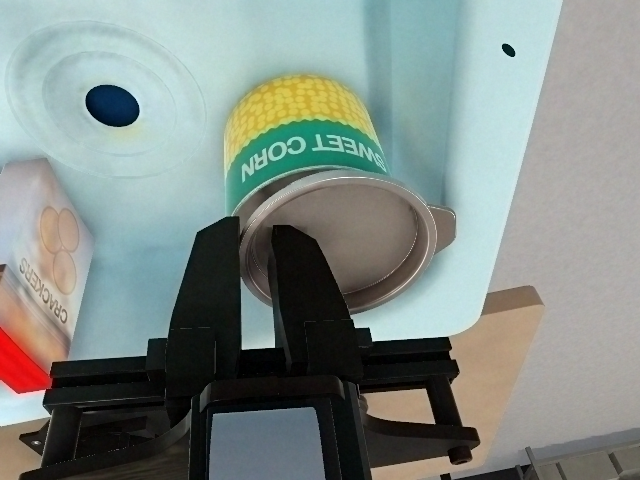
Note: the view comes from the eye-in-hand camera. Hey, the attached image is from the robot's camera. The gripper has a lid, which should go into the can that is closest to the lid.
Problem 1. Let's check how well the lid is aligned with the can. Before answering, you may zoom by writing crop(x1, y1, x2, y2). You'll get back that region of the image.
crop(180, 60, 510, 390)
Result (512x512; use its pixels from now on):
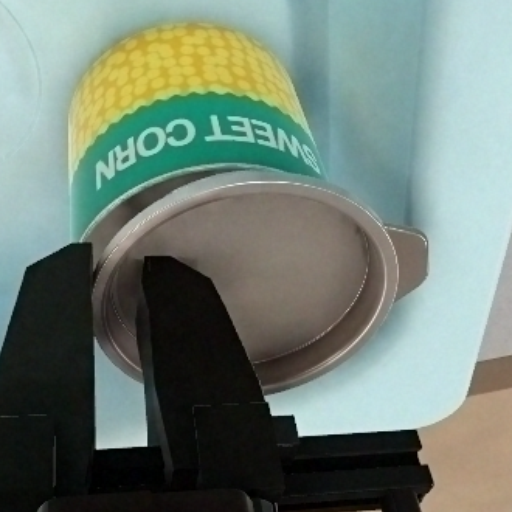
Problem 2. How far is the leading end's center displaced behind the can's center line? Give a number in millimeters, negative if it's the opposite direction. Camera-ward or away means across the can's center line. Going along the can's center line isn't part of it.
-3.1
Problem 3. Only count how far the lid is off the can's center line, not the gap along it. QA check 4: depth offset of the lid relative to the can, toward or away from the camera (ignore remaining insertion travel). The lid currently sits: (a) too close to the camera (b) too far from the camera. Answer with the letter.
a
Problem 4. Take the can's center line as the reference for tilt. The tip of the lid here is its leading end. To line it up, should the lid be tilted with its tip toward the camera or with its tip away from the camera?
Tilt it 4° with its tip toward the camera.
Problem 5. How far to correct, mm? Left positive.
5.5 mm
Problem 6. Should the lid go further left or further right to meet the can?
left
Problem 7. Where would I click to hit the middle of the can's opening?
[212, 274]
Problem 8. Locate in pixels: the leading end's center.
[239, 276]
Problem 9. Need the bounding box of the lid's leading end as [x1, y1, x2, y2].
[107, 168, 368, 360]
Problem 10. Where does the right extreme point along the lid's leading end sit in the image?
[368, 249]
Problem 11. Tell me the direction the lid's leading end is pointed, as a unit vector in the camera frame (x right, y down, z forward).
[-0.13, -0.69, 0.71]
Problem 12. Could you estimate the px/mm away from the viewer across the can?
3.1
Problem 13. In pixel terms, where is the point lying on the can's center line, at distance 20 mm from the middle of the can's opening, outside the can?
[227, 347]
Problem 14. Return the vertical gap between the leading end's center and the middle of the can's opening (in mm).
5.0
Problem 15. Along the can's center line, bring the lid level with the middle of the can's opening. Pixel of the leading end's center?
[236, 259]
